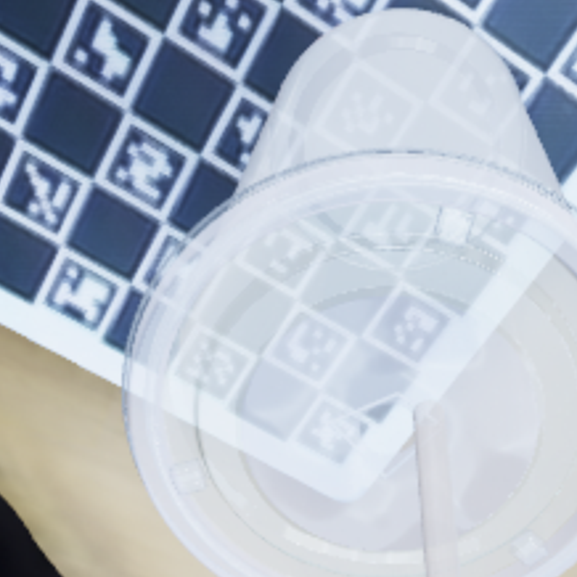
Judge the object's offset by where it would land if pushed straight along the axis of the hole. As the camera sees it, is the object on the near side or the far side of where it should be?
the near side
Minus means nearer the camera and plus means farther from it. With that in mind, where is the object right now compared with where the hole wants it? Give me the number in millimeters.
-6.8 mm
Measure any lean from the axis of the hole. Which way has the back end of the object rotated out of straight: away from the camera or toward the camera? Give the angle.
Away from the camera, 6°
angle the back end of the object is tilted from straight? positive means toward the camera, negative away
-6°
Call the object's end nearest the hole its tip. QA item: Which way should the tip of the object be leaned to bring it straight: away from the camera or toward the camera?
The tip should be leaned 6° away from the camera.
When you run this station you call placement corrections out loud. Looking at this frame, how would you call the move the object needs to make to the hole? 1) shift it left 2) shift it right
1
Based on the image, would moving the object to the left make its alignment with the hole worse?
No
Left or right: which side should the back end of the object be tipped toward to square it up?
Left
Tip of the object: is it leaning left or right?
Left.
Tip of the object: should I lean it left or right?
Right.
